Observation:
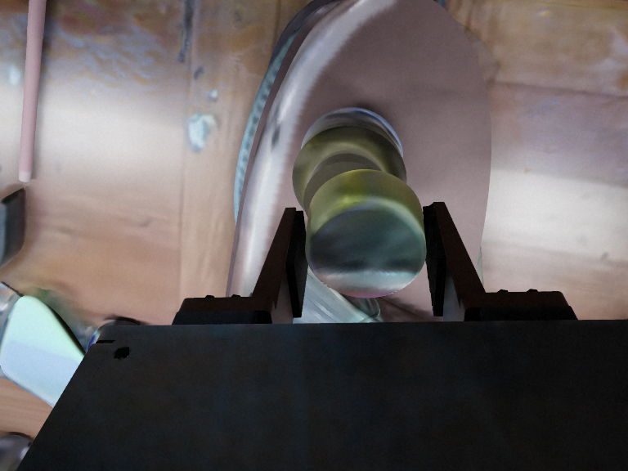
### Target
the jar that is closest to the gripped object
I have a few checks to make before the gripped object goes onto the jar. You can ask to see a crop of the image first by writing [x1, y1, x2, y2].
[270, 70, 470, 270]
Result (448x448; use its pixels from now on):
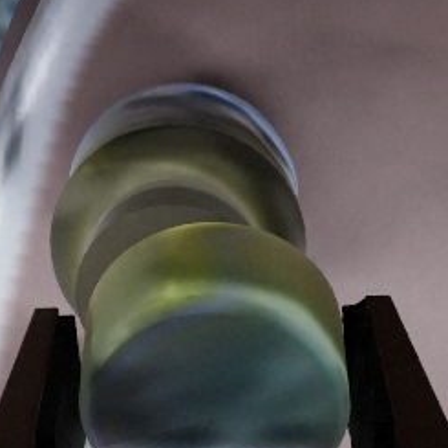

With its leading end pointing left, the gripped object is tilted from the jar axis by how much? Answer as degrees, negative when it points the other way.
+1

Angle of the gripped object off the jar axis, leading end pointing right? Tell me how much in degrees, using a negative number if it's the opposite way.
-1

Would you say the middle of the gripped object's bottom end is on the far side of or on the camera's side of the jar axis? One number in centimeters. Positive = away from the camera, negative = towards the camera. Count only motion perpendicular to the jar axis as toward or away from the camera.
+0.13

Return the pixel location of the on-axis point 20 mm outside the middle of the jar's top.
(169, 337)

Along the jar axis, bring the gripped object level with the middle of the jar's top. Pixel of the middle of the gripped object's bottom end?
(212, 305)

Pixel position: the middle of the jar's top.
(172, 298)

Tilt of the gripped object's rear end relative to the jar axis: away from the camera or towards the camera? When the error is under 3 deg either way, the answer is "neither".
away

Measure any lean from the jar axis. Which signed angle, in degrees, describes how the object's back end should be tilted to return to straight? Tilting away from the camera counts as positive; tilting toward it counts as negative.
-14°

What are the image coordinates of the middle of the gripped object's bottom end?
(212, 337)

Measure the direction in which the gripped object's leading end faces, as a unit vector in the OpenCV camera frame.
[0.07, -0.62, 0.78]

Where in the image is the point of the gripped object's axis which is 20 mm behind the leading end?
(214, 407)
